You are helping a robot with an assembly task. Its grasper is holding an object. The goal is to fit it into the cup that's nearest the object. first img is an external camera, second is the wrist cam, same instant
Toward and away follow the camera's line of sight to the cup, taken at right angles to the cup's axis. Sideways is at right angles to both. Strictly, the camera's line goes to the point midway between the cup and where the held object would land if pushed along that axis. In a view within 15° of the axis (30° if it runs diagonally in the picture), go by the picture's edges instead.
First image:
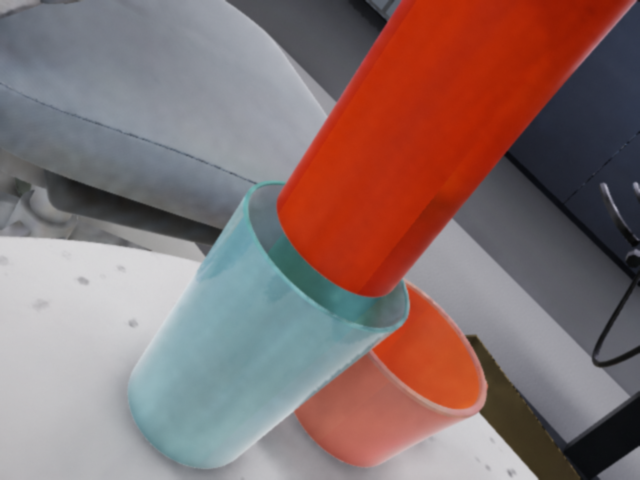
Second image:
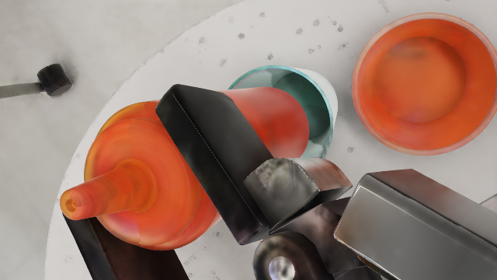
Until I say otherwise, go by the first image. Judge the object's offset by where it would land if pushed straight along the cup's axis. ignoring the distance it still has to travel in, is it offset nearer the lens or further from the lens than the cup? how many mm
nearer the lens, 1.7 mm
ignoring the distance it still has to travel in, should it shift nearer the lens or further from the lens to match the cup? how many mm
further from the lens, 1.7 mm
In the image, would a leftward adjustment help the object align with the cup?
No
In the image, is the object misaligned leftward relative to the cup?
Yes
